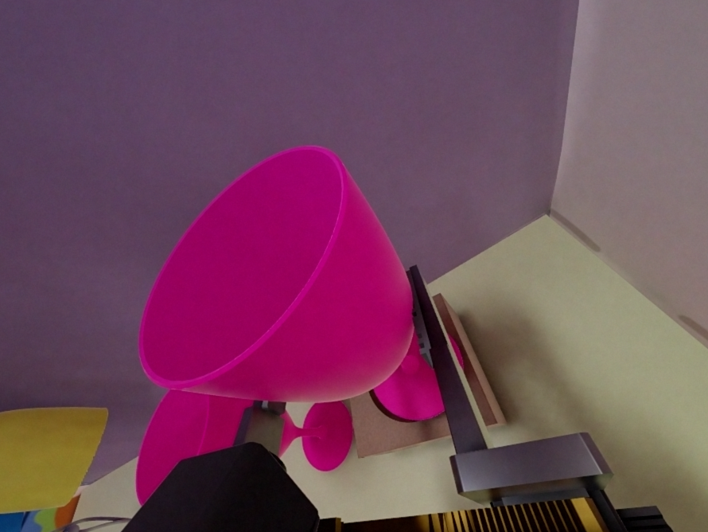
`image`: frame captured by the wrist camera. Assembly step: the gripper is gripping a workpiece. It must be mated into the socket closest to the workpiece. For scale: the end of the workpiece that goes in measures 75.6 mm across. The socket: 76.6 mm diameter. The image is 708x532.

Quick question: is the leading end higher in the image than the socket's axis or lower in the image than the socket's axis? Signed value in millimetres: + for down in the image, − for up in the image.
-6.6
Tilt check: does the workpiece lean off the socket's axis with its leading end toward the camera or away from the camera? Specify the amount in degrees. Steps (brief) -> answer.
Leading end at x=413, y=366
50 mm back along its center line: x=388, y=350
If it were straight, that would be at x=383, y=353
The difference has a component of 3.3 px toward the camera
At about 1.35 px/mm, that's 3.3 / 1.35 = 2.4 mm
Its back end leans asin(2.4 / 50) = 3° that way, so its leading end points away from the camera
Answer: away, 3 degrees
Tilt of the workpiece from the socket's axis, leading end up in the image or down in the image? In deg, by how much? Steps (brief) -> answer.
Leading end at x=413, y=366
50 mm back along its center line: x=388, y=350
If it were straight, that would be at x=383, y=353
The difference has a component of 4.5 px up in the image
At about 1.57 px/mm, that's 4.5 / 1.57 = 2.9 mm
Its back end leans asin(2.9 / 50) = 3° that way, so its leading end points down in the image
Answer: down, 3 degrees
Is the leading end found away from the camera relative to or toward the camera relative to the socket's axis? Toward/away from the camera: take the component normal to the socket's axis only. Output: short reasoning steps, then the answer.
Leading end at x=413, y=366, socket at x=404, y=371
Gap along the axis ≈ 11.8 mm
Pushed straight in, it lands at x=418, y=369
Its miss has a component of 12.6 px toward the camera
Scale that way ≈ 1.13 px/mm
Offset = 12.6 / 1.13 = 11.2 mm
Answer: toward
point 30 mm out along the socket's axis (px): x=388, y=365
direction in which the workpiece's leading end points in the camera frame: [0.47, 0.45, 0.76]
